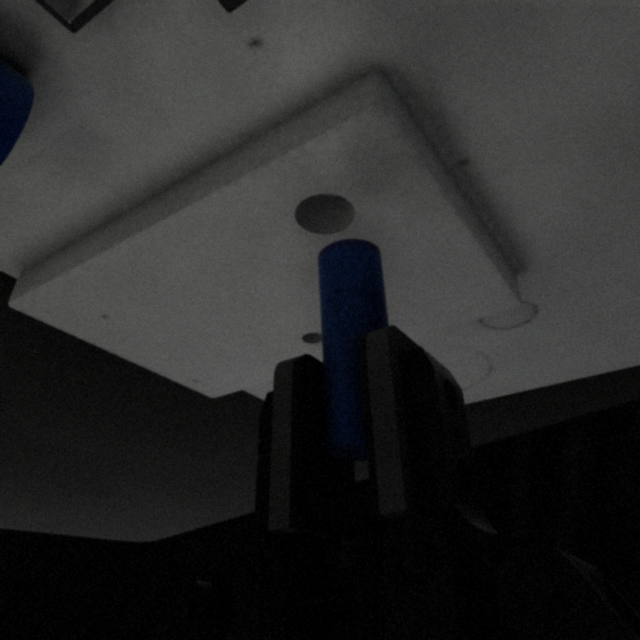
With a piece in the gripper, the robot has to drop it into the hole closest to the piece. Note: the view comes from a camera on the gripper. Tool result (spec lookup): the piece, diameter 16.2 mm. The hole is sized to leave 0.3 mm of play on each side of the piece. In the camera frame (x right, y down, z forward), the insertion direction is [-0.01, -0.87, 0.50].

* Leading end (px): (349, 255)
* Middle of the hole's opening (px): (325, 215)
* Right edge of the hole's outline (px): (355, 214)
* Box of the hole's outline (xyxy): [295, 194, 355, 234]
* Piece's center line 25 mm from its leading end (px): (355, 341)
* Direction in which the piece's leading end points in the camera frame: [-0.04, -0.87, 0.49]
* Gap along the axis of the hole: 18 mm
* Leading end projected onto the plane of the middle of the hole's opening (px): (346, 200)
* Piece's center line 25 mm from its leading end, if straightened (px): (352, 341)
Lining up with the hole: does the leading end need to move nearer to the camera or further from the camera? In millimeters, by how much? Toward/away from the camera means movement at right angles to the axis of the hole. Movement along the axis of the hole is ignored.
6 mm further
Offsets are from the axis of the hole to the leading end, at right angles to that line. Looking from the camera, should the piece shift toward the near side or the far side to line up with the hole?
Far side
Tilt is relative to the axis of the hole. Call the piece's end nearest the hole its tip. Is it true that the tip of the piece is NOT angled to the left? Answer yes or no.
no
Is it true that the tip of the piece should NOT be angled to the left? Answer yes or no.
yes
